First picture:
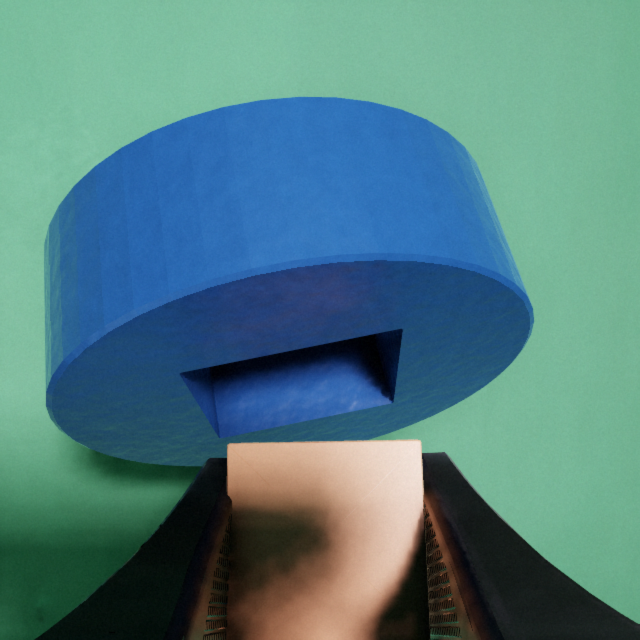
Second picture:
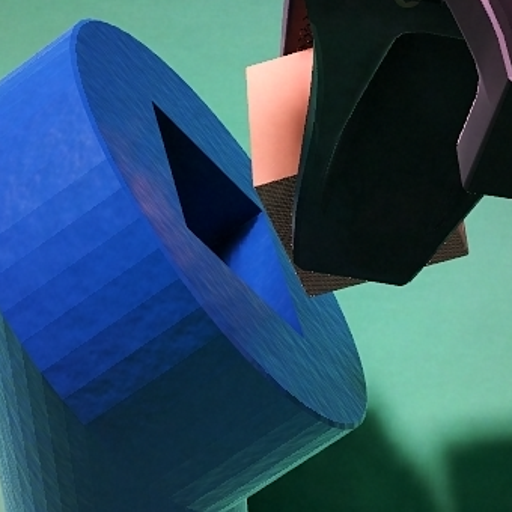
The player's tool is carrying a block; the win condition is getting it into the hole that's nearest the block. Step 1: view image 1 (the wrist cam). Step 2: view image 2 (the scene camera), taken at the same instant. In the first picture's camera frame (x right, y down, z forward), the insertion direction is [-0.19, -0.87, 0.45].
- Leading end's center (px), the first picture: [326, 443]
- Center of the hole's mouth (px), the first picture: [300, 390]
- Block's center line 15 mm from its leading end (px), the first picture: [328, 531]
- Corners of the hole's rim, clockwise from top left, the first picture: [178, 373], [403, 328], [393, 403], [219, 438]
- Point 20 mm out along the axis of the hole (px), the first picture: [321, 498]
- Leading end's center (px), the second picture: [276, 182]
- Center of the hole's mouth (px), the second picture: [227, 218]
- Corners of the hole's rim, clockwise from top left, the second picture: [151, 99], [262, 210], [304, 339], [186, 227]
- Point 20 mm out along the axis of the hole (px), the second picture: [319, 155]
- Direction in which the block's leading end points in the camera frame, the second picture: [-0.94, 0.26, 0.22]
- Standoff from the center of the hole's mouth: 0.010 m
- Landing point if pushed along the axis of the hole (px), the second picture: [230, 214]
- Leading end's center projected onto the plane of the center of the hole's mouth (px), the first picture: [315, 390]

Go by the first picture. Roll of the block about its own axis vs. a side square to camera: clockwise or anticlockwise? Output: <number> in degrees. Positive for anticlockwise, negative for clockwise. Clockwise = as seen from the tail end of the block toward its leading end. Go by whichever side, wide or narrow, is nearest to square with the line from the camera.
1.7

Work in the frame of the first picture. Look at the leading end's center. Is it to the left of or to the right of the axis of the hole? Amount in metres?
0.003 m right

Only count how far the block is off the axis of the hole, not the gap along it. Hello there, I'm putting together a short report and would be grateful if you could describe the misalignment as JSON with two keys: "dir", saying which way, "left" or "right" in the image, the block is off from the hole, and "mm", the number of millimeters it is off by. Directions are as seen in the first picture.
{"dir": "right", "mm": 3}

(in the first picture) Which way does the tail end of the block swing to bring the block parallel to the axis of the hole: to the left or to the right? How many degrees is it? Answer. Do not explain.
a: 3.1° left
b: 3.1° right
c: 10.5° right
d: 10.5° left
c

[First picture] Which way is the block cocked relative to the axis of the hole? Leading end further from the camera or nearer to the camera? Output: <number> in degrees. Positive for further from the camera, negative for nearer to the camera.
-15.3

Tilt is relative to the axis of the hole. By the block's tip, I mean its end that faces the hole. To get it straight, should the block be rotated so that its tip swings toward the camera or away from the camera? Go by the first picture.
Away from the camera

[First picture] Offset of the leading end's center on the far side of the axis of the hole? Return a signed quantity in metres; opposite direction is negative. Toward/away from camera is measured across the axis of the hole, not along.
0.002

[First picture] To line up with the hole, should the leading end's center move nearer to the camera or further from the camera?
Nearer
